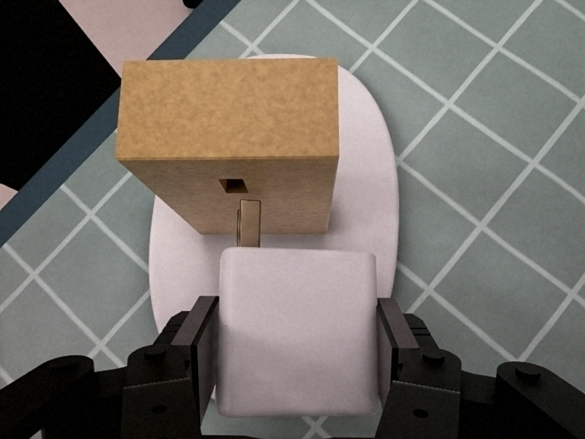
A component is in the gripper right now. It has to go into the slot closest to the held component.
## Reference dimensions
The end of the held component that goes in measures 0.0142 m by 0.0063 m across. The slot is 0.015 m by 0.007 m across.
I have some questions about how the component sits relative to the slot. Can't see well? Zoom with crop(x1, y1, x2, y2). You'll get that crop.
crop(130, 130, 420, 420)
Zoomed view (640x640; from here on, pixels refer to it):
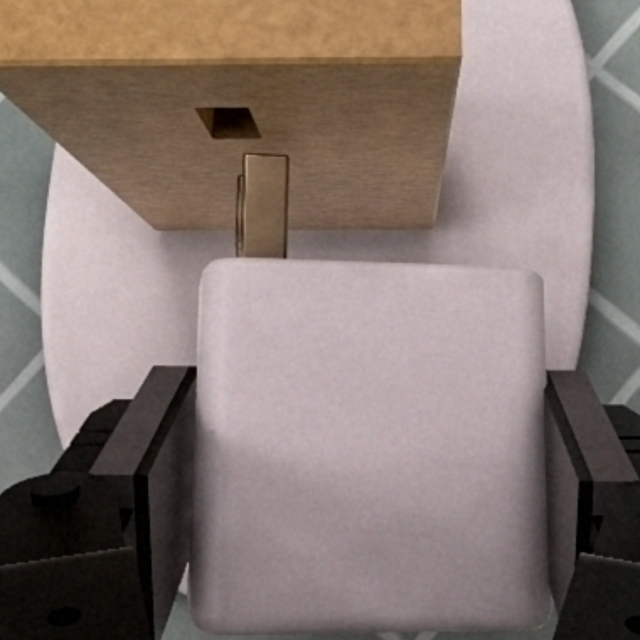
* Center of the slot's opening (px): (229, 124)
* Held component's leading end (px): (262, 165)
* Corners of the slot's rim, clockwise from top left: (193, 107), (248, 107), (262, 138), (212, 139)
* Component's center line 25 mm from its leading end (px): (257, 342)
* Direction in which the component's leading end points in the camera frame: [0.01, -0.98, 0.22]
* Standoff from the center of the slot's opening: 3 mm
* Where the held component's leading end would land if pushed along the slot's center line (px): (262, 142)
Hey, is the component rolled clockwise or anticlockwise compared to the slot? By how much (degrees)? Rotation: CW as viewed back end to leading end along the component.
11.5 degrees clockwise
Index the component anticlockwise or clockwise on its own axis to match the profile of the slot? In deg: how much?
11.5 degrees anticlockwise
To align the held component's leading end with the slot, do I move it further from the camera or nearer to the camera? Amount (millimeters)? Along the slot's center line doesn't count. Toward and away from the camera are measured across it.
9 mm nearer
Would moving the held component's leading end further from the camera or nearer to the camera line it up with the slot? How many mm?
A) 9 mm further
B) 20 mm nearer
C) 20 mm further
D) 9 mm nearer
D
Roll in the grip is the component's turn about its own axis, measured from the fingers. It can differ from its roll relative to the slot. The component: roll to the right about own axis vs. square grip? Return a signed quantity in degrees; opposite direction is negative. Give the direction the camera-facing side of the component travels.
10.9
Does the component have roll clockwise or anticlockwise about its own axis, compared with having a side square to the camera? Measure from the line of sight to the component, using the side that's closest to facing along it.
Clockwise
